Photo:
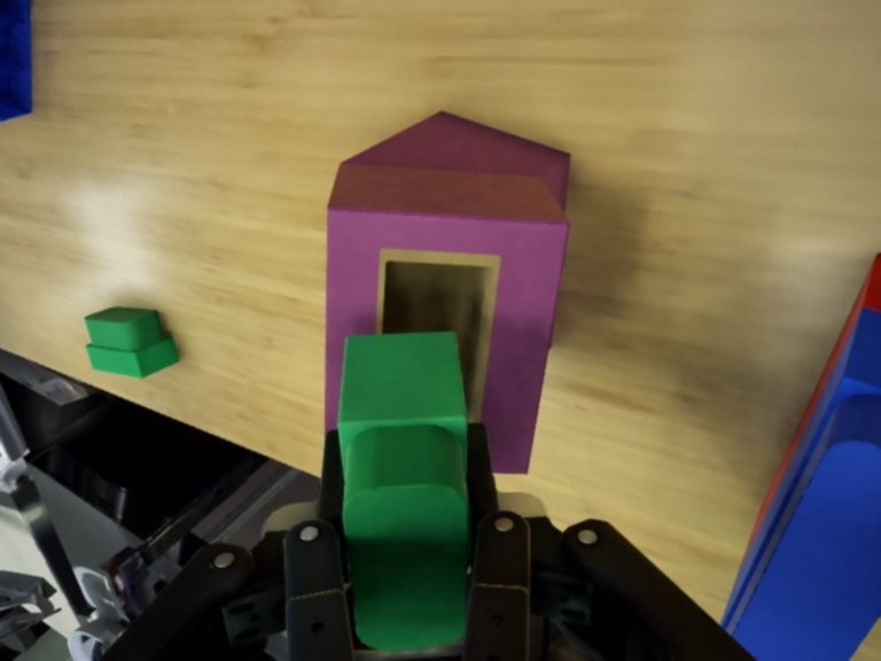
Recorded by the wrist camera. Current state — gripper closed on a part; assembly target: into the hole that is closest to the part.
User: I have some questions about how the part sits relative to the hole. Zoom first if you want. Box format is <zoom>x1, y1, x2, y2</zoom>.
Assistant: <zoom>60, 140, 570, 650</zoom>
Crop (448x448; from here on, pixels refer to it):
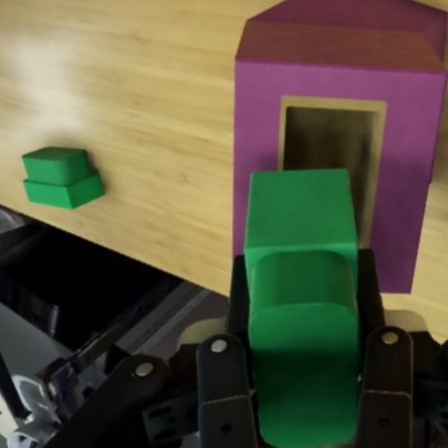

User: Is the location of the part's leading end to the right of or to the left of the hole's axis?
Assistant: Left

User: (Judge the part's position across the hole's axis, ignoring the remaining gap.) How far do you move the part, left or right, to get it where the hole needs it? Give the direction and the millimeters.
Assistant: 9.2 mm right

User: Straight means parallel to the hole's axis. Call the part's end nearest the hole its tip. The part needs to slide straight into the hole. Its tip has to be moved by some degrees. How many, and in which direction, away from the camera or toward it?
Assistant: 6.4 degrees, away from the camera.

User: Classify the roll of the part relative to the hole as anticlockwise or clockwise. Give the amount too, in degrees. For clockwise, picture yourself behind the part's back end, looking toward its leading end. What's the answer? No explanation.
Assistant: 5.7° anticlockwise

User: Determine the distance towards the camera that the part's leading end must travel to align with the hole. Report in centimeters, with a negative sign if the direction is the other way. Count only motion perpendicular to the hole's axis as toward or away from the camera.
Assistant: +1.28
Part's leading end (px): [303, 245]
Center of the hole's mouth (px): [326, 191]
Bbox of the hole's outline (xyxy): [278, 106, 380, 265]
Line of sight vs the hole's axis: 29.1°
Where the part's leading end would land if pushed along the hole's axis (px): [302, 223]
